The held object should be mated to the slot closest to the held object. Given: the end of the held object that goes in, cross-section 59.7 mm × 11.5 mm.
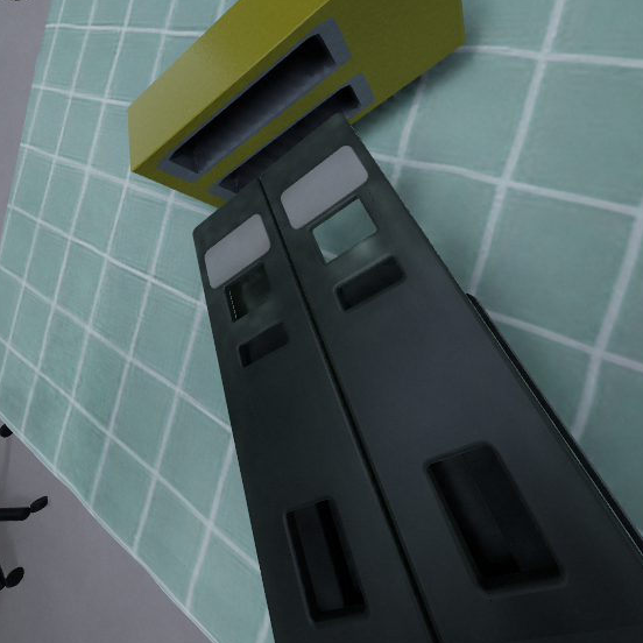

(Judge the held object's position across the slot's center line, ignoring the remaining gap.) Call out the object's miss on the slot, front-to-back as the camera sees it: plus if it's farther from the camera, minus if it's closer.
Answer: +7 mm
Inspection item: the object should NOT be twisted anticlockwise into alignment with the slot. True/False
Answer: True
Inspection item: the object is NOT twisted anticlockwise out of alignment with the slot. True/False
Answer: False
